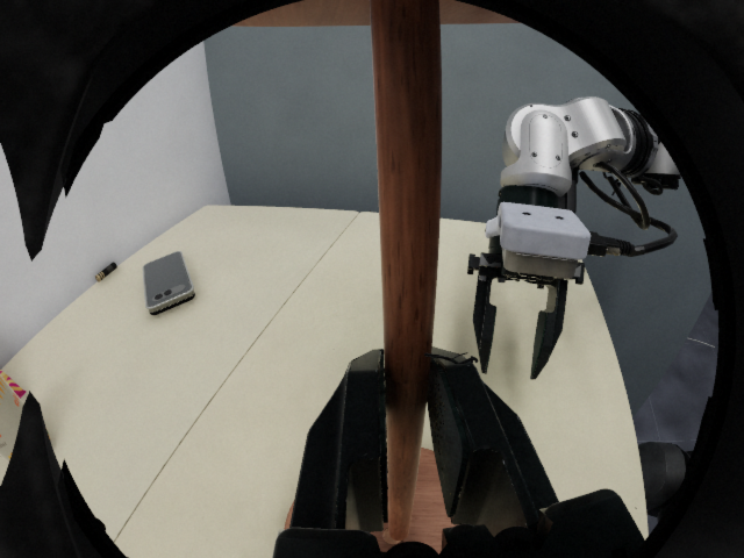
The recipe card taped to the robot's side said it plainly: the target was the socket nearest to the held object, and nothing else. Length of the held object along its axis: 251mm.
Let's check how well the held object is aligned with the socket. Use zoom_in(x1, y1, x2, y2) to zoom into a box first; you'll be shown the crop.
zoom_in(330, 438, 450, 558)
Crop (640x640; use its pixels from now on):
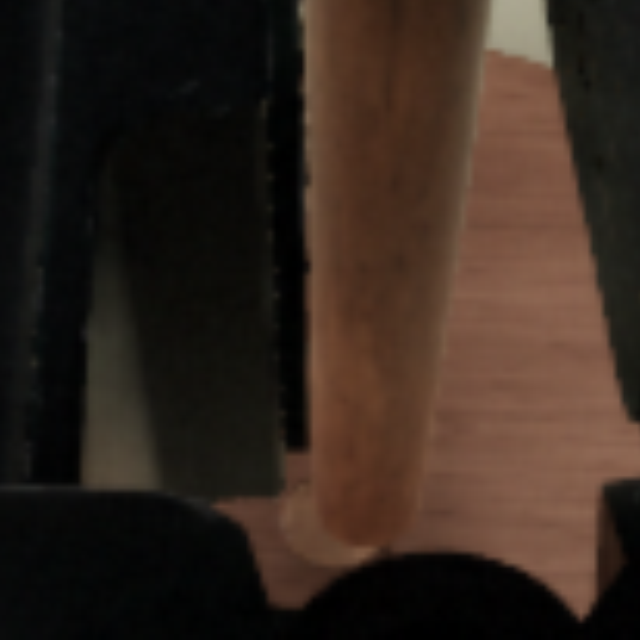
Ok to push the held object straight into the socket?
No. Tilt the held object's rear end 3° toward the bottom of the picture, pivoting on its bottom. Shift the held object 3 mm to the left and 2 mm toward the top of the picture. Then guide it straight in.
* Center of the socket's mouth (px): (336, 518)
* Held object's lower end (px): (367, 502)
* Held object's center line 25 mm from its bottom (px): (372, 439)
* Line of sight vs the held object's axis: 16°
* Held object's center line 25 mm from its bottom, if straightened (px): (371, 449)
